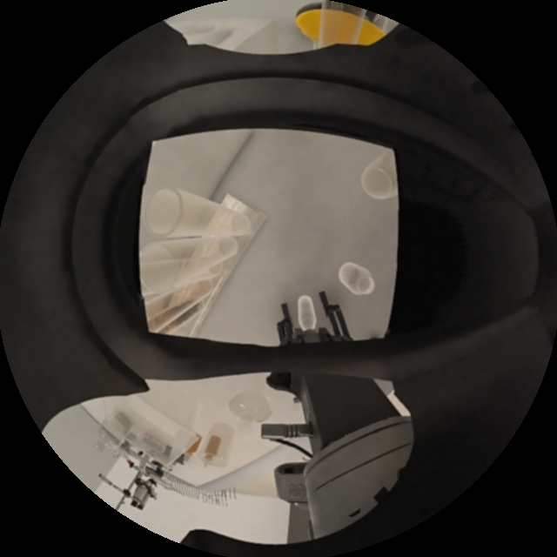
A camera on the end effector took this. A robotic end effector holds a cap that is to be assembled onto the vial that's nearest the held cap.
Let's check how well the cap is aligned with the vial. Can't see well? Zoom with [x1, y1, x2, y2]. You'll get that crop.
[270, 290, 370, 390]
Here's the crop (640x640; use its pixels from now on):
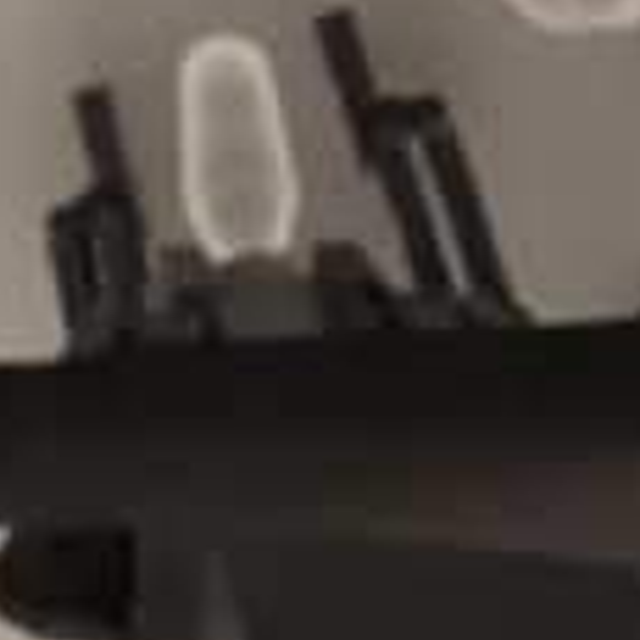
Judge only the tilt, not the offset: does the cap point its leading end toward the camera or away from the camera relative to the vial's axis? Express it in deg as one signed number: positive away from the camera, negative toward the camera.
2
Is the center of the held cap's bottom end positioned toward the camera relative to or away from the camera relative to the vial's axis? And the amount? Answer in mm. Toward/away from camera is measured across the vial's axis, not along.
Away, 12.9 mm
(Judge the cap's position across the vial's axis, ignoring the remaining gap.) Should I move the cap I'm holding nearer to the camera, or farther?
I should move it nearer.
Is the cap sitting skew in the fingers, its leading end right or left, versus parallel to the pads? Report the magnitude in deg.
0°
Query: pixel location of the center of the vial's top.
(245, 228)
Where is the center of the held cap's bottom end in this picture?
(252, 302)
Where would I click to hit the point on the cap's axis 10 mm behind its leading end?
(263, 328)
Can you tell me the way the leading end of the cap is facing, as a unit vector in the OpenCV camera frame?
[-0.04, -0.15, 0.99]
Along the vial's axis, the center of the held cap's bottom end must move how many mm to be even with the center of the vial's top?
3.0 mm
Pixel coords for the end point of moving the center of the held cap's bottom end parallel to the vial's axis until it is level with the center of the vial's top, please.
(251, 293)
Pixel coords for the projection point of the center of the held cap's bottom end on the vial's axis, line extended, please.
(246, 236)
